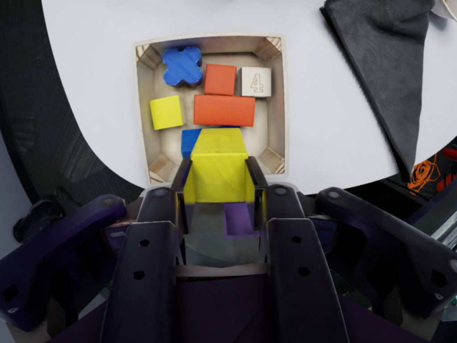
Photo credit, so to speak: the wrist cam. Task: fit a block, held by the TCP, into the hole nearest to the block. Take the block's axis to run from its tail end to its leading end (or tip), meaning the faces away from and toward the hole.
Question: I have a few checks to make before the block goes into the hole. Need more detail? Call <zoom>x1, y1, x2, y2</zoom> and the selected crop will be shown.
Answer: <zoom>120, 100, 300, 280</zoom>
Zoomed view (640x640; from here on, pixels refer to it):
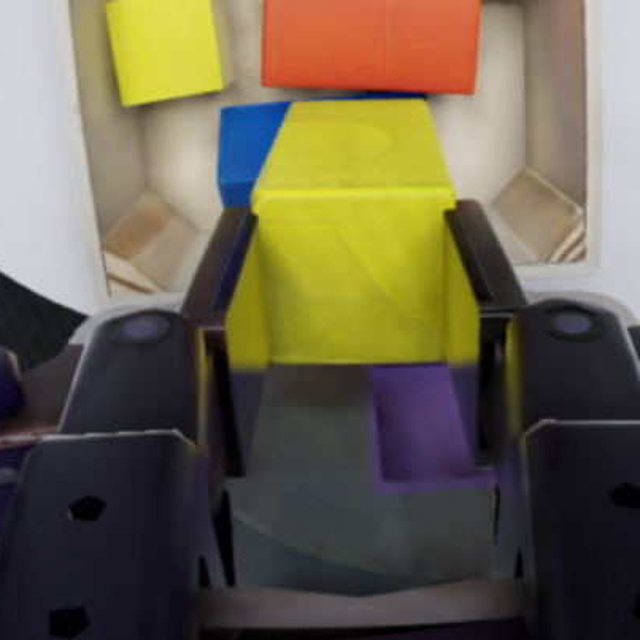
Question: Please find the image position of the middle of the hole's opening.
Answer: (453, 390)
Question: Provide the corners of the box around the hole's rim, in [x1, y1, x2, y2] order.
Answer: [367, 326, 572, 482]
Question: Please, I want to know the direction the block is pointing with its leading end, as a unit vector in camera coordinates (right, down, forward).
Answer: [0.01, 0.91, 0.41]
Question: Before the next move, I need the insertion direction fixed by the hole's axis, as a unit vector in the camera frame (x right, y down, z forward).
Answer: [0.01, 0.95, 0.32]
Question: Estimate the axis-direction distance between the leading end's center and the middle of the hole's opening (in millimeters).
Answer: 25.8
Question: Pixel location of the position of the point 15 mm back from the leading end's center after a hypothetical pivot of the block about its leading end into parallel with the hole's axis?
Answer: (357, 207)
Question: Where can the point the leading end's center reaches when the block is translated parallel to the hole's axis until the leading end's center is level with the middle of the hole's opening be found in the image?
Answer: (362, 403)
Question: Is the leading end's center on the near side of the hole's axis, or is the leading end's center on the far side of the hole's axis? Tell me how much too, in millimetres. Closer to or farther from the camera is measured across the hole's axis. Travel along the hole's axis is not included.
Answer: 5.3 mm to the near side
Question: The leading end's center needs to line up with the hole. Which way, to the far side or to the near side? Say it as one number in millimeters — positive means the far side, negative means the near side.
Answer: 5.3
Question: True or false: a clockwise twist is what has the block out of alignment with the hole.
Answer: True
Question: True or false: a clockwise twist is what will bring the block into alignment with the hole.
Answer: False
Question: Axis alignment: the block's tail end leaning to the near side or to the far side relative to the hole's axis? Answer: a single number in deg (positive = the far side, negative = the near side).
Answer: -6
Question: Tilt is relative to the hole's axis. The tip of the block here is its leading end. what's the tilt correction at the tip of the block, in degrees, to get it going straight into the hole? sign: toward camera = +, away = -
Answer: +6°
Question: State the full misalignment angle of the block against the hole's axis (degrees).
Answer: 6
